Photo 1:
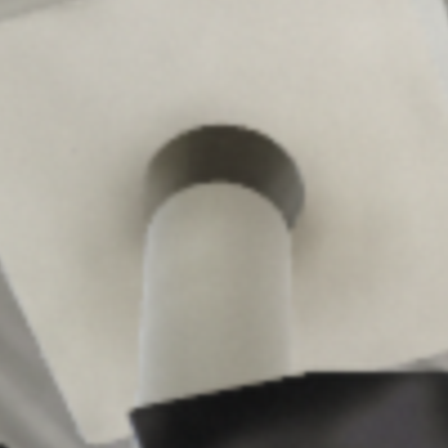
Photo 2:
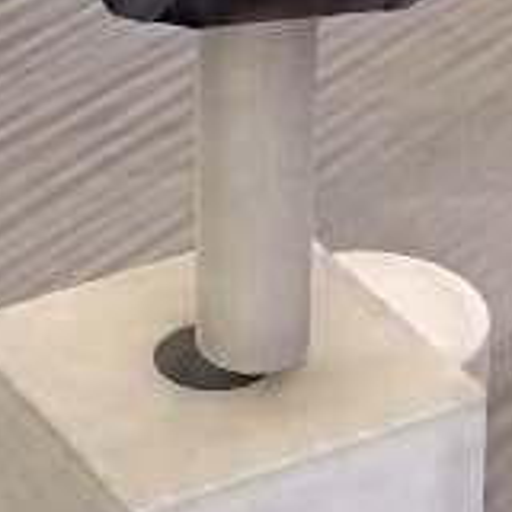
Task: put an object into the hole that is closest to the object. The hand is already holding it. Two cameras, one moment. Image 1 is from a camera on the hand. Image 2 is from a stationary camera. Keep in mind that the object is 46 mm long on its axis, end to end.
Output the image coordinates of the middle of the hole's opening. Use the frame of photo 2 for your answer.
[214, 355]

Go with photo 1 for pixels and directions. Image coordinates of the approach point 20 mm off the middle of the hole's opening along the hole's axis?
[223, 387]

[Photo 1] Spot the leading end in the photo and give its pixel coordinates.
[218, 239]

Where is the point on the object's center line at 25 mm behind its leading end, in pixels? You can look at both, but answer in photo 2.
[256, 43]

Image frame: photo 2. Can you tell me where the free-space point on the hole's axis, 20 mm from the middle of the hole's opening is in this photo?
[209, 116]

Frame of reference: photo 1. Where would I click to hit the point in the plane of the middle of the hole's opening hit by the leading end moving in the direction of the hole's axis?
[218, 233]

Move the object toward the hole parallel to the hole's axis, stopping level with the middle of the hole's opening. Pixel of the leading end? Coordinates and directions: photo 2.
[253, 352]

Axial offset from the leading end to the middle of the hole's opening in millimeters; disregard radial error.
0.7 mm

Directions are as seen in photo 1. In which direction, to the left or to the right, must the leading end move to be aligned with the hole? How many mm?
Right, 0.3 mm

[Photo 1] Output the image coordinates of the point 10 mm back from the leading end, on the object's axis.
[216, 336]

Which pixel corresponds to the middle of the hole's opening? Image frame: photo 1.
[223, 192]

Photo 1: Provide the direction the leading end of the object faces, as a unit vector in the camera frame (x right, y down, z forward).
[0.02, -0.53, 0.85]

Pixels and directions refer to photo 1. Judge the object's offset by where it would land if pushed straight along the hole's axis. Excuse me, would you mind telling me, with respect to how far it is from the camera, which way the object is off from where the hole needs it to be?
Too far from the camera

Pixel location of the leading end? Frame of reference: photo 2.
[252, 345]

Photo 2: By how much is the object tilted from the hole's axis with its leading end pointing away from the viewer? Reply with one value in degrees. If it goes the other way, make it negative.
0
